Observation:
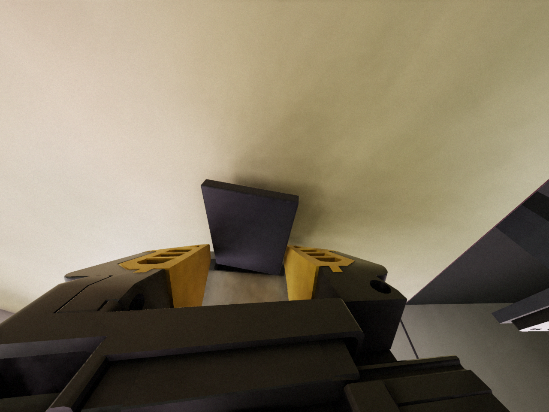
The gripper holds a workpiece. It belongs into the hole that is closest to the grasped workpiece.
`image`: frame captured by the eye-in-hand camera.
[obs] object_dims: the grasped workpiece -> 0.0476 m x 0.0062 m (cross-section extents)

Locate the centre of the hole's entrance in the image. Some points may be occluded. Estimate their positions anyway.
(247, 267)

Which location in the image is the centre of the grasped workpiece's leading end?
(248, 266)

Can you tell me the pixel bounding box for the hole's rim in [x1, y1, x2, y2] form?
[213, 260, 278, 274]

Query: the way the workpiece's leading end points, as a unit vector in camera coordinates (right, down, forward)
[-0.12, 0.75, 0.66]

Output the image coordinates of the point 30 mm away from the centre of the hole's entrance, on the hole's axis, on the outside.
(246, 255)

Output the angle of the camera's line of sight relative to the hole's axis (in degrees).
13

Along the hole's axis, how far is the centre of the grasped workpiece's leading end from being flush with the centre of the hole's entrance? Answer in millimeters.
Unclear when looking along the axis: probably 0 to 13 mm. A side view would settle it.

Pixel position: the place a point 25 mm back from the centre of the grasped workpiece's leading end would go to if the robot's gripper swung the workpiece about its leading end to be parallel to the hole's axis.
(248, 256)

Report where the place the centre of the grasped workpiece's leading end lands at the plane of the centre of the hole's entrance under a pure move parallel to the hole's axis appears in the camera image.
(248, 267)

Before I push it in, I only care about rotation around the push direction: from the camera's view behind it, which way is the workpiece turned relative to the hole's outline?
Clockwise

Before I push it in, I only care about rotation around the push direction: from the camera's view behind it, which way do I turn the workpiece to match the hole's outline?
Counterclockwise

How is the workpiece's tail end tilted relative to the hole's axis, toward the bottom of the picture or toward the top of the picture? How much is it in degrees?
16 deg up
